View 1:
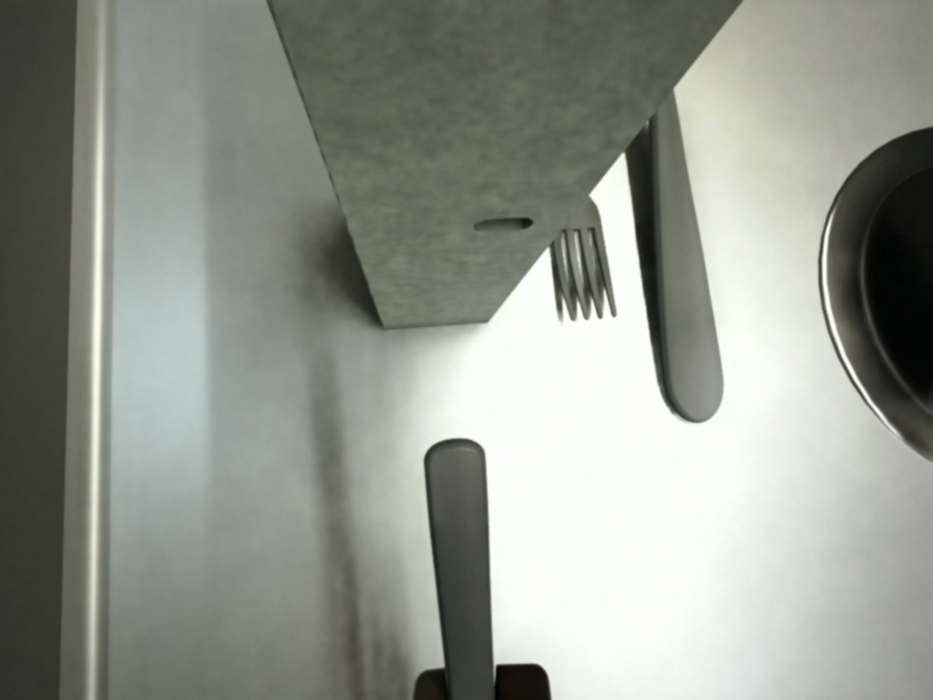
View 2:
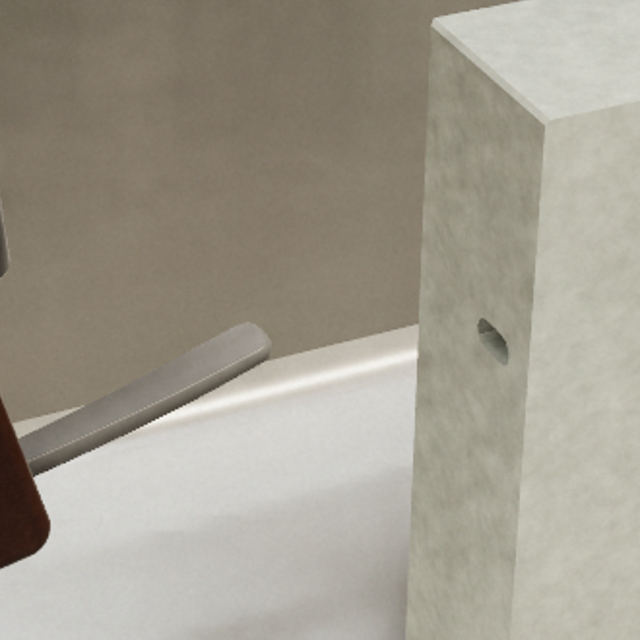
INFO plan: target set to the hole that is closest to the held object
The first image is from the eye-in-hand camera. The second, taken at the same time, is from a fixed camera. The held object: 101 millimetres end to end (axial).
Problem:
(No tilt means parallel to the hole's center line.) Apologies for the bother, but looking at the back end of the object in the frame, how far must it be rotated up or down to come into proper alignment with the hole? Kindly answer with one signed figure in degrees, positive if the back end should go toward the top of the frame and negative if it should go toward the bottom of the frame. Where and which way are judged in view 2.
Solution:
+14°
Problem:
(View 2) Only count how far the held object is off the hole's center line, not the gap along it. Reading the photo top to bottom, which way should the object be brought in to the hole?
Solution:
Toward the bottom
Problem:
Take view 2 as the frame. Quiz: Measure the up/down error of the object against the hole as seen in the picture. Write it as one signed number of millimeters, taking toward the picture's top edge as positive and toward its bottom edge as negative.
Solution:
+7.3 mm
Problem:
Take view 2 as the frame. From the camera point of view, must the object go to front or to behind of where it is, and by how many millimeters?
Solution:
To front, 5.8 mm
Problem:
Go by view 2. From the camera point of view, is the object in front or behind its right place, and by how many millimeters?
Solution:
Behind, 5.8 mm
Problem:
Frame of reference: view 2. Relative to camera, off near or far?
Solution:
Far
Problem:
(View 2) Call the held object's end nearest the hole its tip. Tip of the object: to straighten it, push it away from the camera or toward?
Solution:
Away
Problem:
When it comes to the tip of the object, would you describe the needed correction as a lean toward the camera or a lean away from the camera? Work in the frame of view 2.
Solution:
Away
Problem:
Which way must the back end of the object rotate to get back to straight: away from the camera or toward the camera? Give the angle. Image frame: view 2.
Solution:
Toward the camera, 10°
